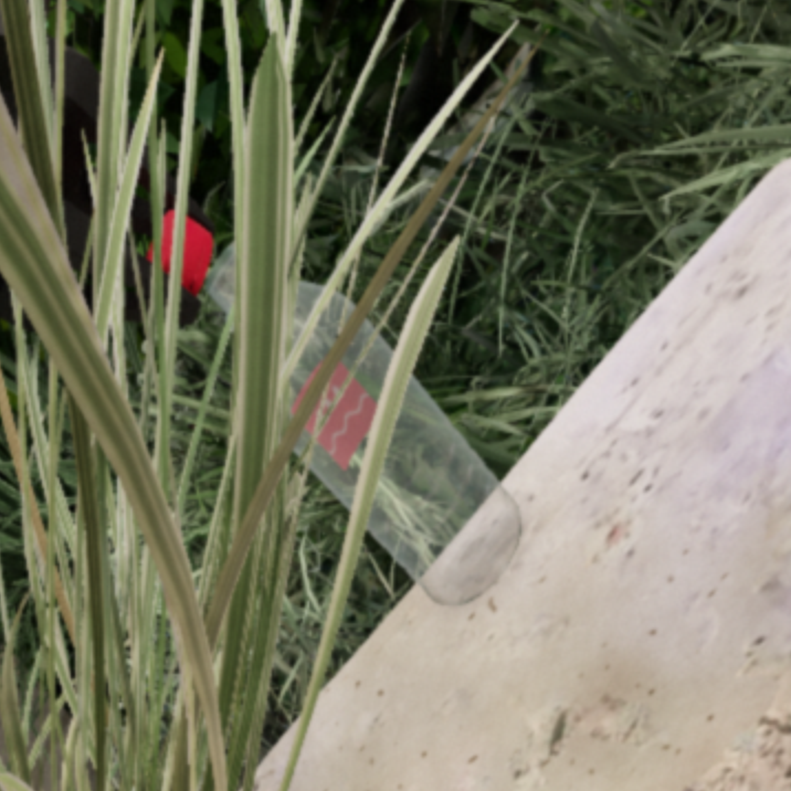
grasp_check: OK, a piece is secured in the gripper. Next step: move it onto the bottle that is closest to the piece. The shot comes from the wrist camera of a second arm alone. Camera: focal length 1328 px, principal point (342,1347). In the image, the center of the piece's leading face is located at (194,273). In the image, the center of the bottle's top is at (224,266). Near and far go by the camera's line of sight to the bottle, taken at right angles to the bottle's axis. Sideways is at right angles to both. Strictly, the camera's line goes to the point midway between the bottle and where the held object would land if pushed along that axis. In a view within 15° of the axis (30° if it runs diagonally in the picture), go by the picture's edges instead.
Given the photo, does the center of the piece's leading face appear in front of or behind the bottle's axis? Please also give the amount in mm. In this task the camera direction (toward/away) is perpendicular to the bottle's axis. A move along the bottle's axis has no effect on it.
Unclear from this view: somewhere between 7.0 mm in front and 5.0 mm behind. A closer look or another angle would help.

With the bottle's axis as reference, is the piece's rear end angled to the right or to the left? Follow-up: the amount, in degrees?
Left, 13 deg

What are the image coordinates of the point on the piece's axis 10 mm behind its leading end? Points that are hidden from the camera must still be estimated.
(174,259)

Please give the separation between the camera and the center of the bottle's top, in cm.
77.3 cm

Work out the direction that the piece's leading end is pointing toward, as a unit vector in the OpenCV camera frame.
[0.80, 0.14, 0.58]

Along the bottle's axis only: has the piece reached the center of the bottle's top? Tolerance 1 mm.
No

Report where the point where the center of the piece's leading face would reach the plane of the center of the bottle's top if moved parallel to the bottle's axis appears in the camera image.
(210,291)
